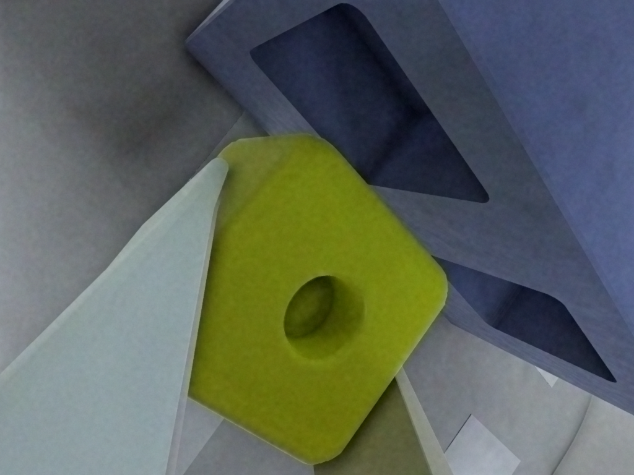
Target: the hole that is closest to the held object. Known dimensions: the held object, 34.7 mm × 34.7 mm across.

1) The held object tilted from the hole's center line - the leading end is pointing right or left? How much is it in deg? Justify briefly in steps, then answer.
Leading end at (339, 202)
30 mm back along its center line: (224, 347)
If it were straight, that would be at (224, 346)
The difference has a component of 0.3 px right
At about 6.31 px/mm, that's 0.3 / 6.31 = 0.0 mm
Its tail end leans asin(0.0 / 30) = 0° that way
Answer: 0 deg
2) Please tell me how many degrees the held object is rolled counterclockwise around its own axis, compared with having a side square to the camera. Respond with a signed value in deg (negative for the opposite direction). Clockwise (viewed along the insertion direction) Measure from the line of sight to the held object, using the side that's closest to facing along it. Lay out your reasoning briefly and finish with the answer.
Across its leading end, its midline runs from (269, 130) to (395, 261)
Square to the camera, that would run from (260, 140) to (417, 264)
So it's rolled about 27° clockwise
Answer: -27
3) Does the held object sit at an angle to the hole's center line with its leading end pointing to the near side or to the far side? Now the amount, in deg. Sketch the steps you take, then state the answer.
If it were straight, the held object would be seen about 76° from end-on
It's seen about 75° from end-on
Its tail end leans 76 - 75 = 1° to the near side, so its leading end points to the far side
Answer: 1 deg to the far side
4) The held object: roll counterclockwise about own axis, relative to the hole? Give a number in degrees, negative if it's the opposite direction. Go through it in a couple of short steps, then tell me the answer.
Across its leading end, its midline runs from (269, 130) to (395, 261)
Matched to the hole, that would run from (270, 129) to (394, 260)
So it's rolled about 2° counterclockwise
Answer: 2
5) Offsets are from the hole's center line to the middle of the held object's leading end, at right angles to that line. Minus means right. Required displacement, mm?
6.0 mm
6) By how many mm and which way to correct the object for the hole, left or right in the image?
6.0 mm left
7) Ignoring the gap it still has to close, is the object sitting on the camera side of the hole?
No
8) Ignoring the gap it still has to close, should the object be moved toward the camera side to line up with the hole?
Yes
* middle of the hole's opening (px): (358, 121)
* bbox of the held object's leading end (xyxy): [235, 123, 464, 285]
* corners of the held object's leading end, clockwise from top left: (235, 134), (322, 123), (464, 285), (348, 244)
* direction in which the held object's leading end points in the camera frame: [0.61, -0.77, 0.17]
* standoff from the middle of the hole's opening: 11.8 mm
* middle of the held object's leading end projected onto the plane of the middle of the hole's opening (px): (380, 150)
